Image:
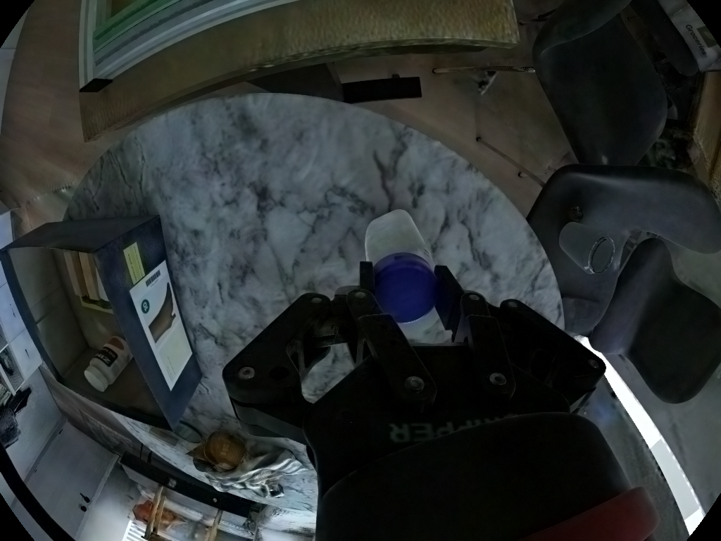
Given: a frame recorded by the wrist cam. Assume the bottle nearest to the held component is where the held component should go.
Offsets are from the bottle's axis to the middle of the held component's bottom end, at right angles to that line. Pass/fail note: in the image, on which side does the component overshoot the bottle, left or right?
Left

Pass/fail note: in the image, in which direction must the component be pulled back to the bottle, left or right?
Right

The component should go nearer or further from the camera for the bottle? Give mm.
Further, 25.1 mm.

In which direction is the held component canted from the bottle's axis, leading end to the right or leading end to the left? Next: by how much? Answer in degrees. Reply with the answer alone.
Left, 1°
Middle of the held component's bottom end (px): [400, 282]
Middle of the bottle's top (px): [414, 311]
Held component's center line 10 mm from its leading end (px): [403, 290]
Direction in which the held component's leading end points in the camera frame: [0.00, -0.44, 0.90]
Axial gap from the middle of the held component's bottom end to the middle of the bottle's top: 2.8 mm
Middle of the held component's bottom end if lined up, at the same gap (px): [415, 313]
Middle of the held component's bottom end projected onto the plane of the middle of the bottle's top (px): [400, 280]
